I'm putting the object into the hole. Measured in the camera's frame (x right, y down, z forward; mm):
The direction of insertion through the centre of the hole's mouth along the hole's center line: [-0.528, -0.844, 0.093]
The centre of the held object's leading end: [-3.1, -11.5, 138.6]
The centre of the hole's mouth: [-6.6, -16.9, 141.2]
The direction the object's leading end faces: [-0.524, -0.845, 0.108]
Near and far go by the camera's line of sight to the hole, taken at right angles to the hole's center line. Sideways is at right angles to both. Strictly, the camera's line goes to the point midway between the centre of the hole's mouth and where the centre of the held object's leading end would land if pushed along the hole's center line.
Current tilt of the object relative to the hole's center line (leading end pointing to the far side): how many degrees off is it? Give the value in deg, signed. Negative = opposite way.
0.9

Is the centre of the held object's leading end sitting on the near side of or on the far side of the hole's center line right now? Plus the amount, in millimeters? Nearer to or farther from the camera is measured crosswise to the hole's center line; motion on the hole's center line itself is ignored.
near side, 2 mm

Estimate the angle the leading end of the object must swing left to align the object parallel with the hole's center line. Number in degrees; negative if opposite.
0.2
